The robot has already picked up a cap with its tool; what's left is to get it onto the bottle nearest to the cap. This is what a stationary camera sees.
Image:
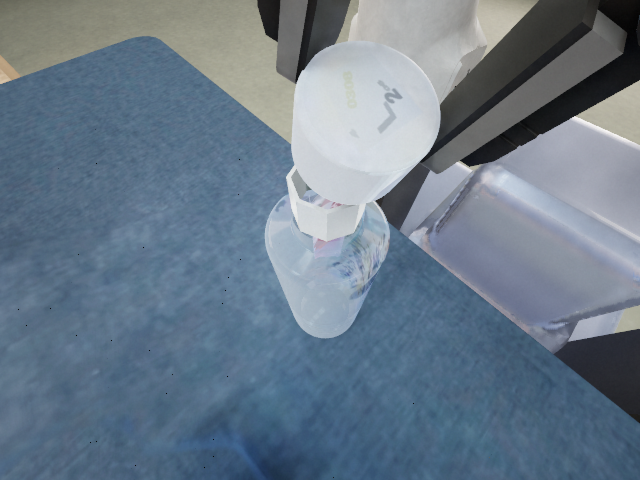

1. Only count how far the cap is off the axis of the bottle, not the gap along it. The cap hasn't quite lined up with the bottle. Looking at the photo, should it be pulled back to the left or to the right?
It should be pulled back to the left.

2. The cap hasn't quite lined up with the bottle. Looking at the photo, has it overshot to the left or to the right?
It has overshot to the right.

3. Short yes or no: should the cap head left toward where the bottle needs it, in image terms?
Yes

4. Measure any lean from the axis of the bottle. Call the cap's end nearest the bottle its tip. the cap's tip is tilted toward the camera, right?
no

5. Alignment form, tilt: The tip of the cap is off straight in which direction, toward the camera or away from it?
The tip is off straight by 16.3° away from the camera.

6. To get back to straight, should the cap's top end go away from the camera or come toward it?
Away

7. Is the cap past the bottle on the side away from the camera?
Yes

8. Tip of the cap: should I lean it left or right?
Right.
